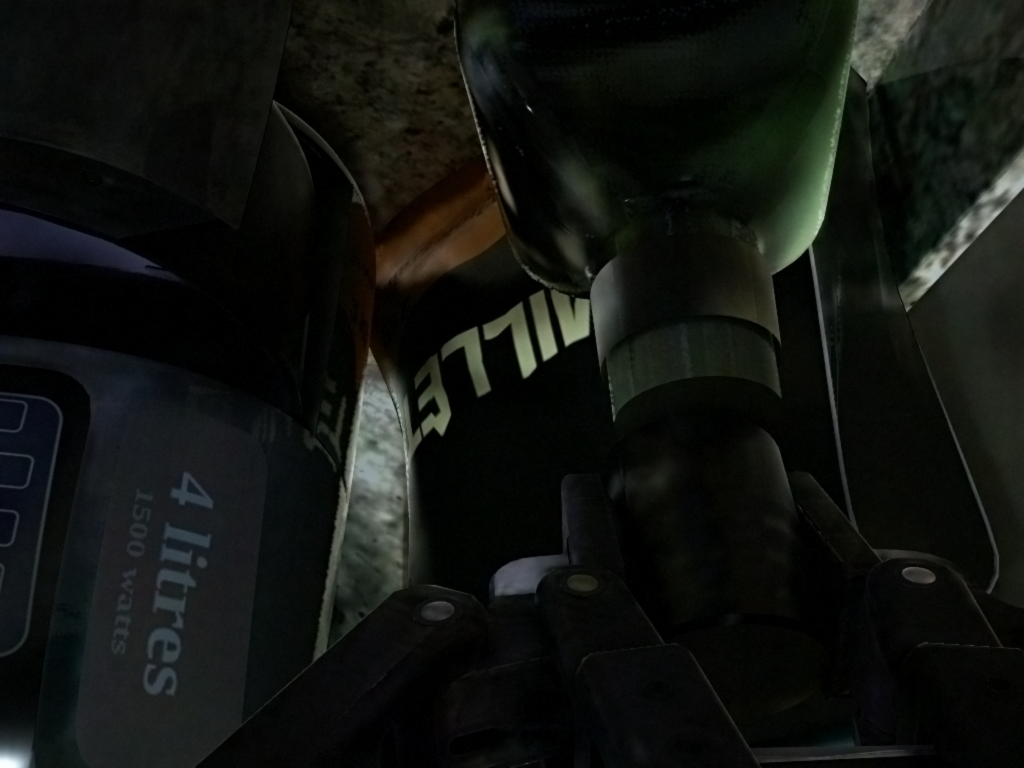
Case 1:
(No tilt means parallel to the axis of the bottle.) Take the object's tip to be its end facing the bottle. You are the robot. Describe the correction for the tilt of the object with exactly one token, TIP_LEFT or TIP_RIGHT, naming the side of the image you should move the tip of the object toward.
TIP_RIGHT
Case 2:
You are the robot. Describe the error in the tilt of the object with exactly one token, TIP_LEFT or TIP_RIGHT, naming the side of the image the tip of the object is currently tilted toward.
TIP_LEFT
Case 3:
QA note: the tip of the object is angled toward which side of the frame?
Left
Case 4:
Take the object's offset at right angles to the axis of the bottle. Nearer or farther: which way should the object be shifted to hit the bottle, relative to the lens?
Nearer
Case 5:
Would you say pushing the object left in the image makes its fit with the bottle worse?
Yes
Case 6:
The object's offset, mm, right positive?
-2.6 mm
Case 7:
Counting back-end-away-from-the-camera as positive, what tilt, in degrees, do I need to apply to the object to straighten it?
14 degrees
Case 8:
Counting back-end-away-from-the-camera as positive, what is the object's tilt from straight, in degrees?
-14 degrees
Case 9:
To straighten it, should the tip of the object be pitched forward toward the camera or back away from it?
The tip should be pitched forward toward the camera.
